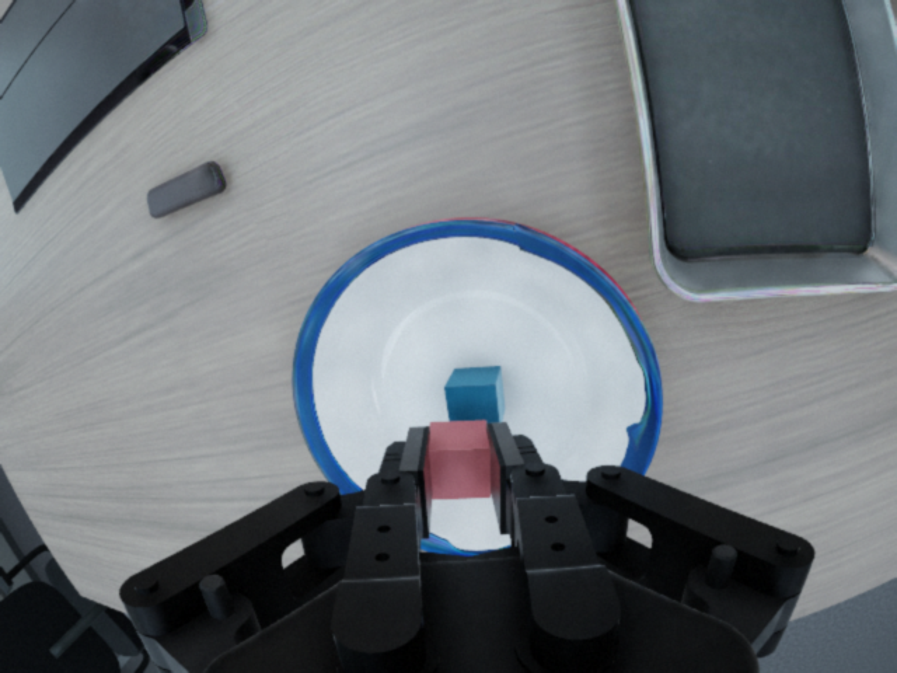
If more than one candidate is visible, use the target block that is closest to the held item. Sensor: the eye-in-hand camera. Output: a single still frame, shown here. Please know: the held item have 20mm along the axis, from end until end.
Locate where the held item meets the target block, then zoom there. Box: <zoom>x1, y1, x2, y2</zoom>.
<zoom>360, 370, 520, 530</zoom>
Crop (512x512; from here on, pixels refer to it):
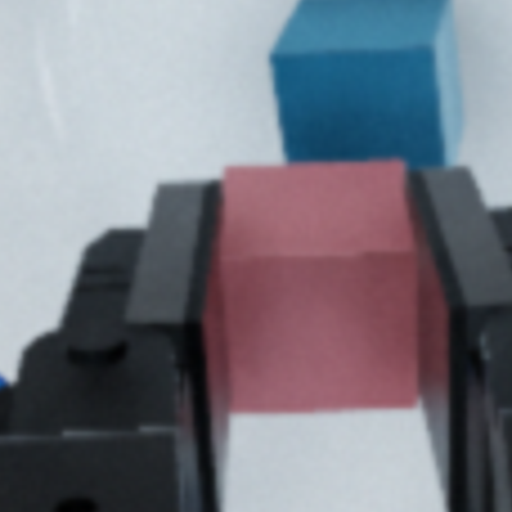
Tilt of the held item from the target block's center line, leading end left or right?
left
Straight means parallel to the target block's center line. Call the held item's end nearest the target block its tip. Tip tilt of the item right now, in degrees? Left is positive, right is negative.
+11°
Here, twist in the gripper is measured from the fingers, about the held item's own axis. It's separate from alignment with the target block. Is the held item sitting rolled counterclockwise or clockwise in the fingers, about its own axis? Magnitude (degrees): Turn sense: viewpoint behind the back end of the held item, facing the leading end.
clockwise, 1°
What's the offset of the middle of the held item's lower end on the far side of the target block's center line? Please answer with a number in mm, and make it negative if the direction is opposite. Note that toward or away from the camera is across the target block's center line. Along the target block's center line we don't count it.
7.5
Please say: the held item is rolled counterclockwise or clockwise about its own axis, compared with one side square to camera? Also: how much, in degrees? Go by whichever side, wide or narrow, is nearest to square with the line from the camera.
clockwise, 1°
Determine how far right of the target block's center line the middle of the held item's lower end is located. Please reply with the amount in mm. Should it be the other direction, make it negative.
-0.3
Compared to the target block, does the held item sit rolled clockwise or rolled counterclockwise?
clockwise
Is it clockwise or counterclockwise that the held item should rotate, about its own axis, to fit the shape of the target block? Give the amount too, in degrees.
counterclockwise, 6°
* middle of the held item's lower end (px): (315, 238)
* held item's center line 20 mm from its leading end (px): (320, 335)
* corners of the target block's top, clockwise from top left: (266, 52), (434, 44), (450, 197), (289, 201)
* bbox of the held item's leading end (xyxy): [222, 157, 404, 313]
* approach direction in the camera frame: [0.21, -0.30, 0.93]
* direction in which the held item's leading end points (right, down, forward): [-0.01, -0.29, 0.96]
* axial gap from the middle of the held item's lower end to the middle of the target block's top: 15.2 mm
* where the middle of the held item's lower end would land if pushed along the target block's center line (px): (339, 175)
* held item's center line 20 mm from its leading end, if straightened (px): (279, 335)
